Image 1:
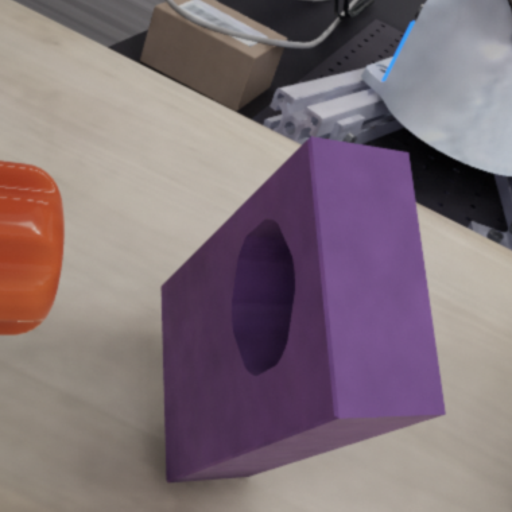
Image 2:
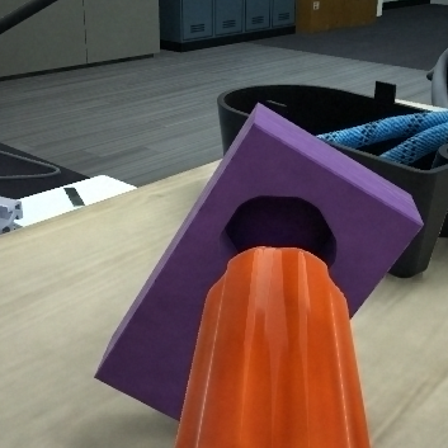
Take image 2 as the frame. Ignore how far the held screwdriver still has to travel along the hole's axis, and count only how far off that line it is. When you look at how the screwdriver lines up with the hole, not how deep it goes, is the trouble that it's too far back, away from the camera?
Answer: No
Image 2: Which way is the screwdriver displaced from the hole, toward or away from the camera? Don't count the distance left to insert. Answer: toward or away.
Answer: toward
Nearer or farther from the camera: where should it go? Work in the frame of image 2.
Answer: farther
